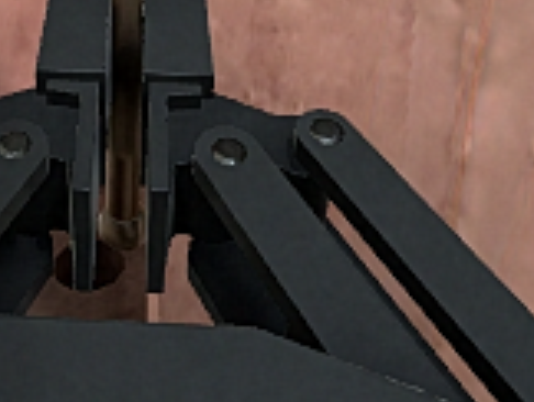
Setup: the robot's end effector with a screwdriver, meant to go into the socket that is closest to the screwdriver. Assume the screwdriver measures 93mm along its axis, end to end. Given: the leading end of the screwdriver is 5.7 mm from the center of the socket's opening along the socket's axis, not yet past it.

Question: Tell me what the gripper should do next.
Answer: Swing the screwdriver's tail end 2° left and 19° away from the camera, pivoting on its leading end. Move the screwdriver 6 mm left. Then slide it straight in.
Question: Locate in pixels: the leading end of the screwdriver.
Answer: (124, 229)
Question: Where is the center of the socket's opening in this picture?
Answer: (88, 264)
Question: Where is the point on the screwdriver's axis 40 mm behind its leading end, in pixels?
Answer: (126, 26)
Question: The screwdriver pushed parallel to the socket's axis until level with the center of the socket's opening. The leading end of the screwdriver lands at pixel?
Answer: (126, 264)
